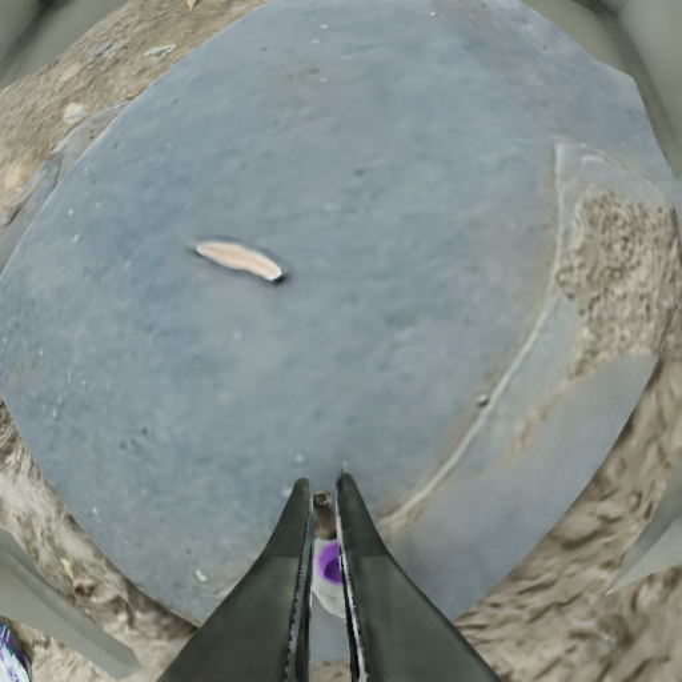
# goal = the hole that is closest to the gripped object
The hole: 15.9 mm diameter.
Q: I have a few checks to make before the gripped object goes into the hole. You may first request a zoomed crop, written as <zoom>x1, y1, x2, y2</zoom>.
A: <zoom>260, 470, 400, 610</zoom>
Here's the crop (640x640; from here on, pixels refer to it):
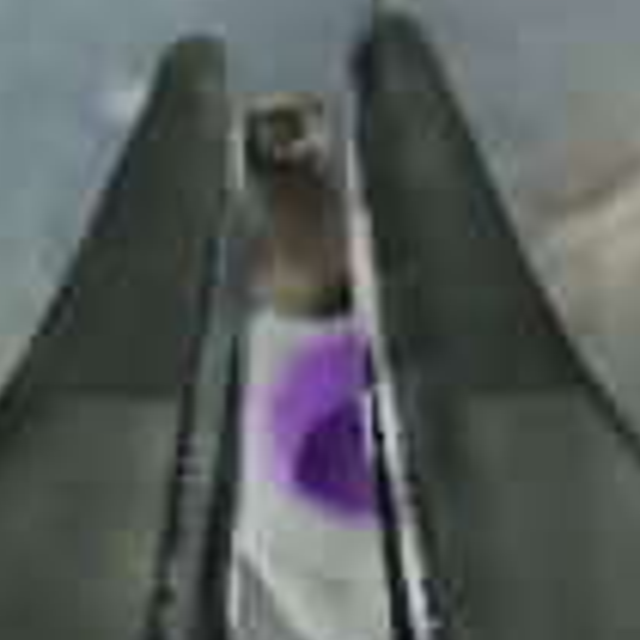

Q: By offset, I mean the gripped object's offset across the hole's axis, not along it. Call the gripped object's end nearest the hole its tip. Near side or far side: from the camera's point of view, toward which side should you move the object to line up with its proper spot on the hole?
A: Near side

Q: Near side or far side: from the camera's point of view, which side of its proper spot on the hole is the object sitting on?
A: Far side

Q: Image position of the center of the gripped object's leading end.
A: x=323, y=273

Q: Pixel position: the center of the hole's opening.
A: x=370, y=421

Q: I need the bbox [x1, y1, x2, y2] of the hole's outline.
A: [269, 334, 472, 512]

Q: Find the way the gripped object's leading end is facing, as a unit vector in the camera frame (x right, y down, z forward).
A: [0.10, 0.84, 0.53]

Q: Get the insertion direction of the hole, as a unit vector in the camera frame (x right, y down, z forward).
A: [0.11, 0.84, 0.54]

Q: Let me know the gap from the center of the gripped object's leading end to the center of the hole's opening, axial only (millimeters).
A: 11.9 mm

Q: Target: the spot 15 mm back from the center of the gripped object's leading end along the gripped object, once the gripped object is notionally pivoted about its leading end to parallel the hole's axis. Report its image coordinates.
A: x=294, y=177

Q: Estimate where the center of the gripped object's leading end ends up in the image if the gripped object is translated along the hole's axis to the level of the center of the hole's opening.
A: x=342, y=335
